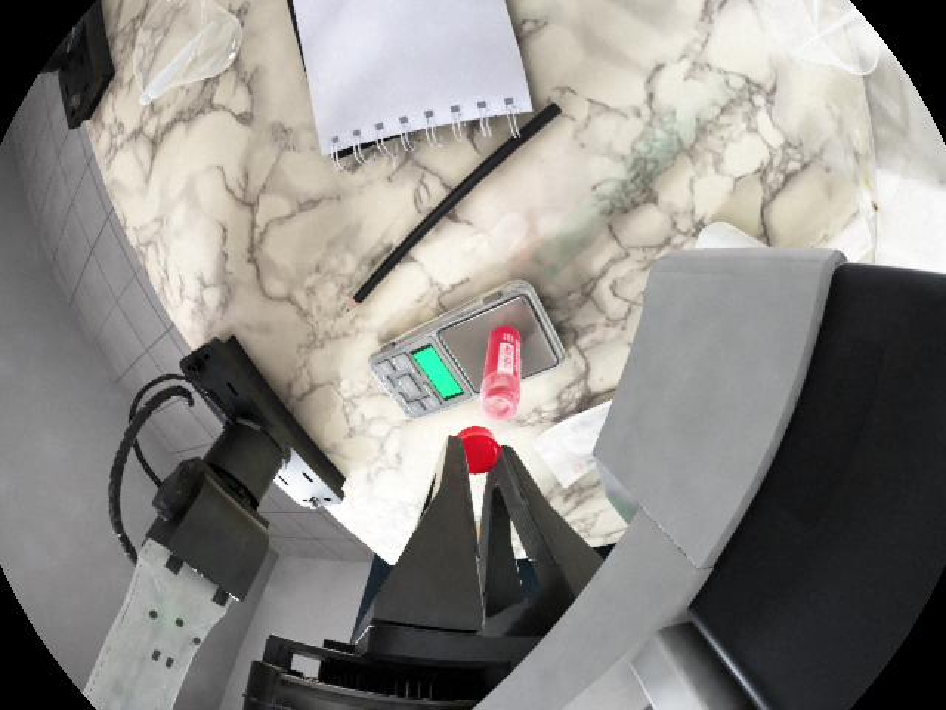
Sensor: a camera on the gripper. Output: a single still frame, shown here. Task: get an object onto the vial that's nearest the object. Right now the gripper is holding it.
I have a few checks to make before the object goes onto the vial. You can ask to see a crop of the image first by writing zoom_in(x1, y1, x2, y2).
zoom_in(400, 330, 550, 480)
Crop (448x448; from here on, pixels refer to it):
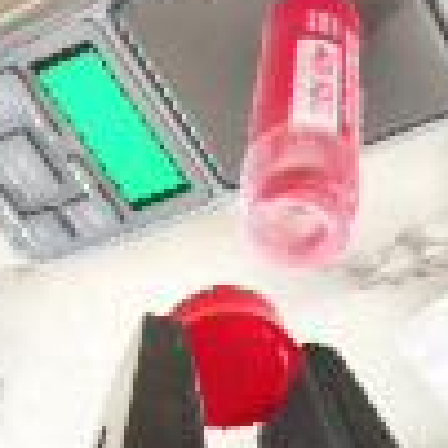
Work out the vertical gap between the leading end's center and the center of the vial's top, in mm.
23.4 mm
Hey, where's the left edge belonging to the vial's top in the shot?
(244, 228)
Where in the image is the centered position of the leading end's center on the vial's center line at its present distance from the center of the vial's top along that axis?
(288, 350)
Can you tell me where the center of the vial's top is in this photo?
(297, 234)
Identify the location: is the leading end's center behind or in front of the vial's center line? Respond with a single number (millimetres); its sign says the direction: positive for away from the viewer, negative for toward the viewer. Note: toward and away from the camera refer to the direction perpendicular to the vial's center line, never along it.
-1.5
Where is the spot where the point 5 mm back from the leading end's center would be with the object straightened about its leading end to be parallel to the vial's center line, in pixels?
(218, 363)
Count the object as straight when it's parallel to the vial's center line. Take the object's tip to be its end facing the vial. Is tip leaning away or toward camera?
away
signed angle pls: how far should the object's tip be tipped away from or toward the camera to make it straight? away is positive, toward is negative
-14°
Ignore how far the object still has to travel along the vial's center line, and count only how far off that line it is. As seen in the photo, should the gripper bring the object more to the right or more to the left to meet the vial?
It should bring it more to the right.
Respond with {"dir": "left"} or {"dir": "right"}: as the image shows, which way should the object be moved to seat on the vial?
{"dir": "right"}
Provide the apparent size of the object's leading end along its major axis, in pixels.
124 px
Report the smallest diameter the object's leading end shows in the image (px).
100 px
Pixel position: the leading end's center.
(222, 335)
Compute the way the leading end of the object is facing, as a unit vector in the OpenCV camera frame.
[-0.09, -0.34, 0.94]
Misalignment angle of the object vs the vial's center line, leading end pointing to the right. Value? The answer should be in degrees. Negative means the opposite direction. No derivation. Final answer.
-10
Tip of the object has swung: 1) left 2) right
1
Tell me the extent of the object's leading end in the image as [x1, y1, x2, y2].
[160, 283, 283, 384]
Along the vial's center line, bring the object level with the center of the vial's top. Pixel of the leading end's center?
(239, 220)
